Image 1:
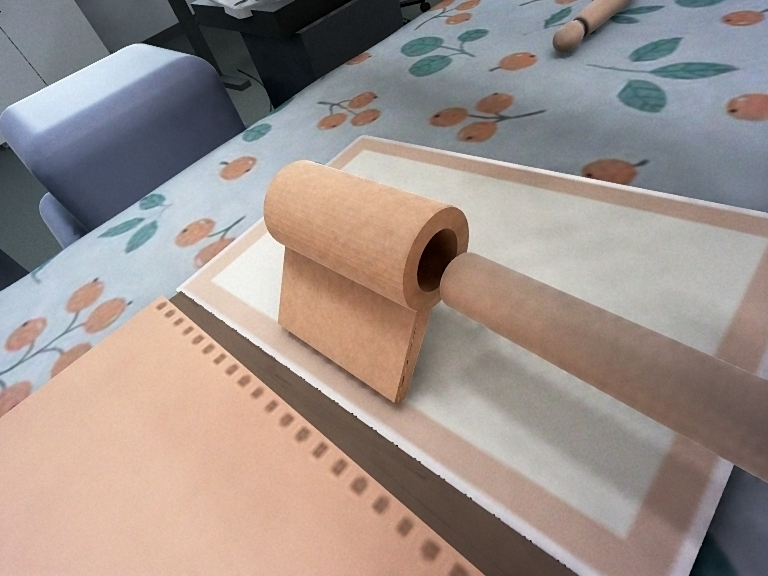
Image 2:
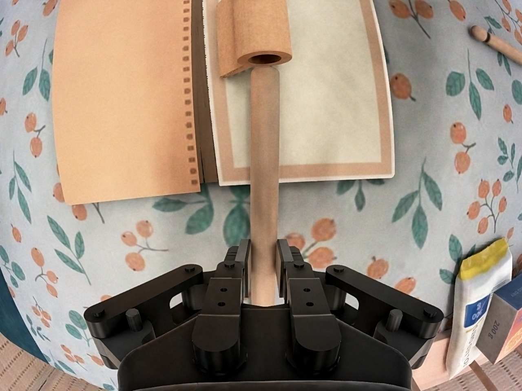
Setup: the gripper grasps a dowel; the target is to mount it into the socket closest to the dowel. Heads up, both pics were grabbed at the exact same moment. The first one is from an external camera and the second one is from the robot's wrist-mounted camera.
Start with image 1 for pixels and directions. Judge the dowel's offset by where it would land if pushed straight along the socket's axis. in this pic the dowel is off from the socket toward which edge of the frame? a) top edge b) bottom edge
b

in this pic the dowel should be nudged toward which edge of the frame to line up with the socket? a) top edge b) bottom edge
a

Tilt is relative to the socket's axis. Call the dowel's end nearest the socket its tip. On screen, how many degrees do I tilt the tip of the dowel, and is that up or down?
3°, down

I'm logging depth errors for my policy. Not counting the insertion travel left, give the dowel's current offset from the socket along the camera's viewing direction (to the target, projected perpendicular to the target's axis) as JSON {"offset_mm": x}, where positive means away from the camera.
{"offset_mm": 3.7}

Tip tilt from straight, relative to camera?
4° away from the camera.

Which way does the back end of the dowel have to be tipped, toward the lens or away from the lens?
Away from the lens
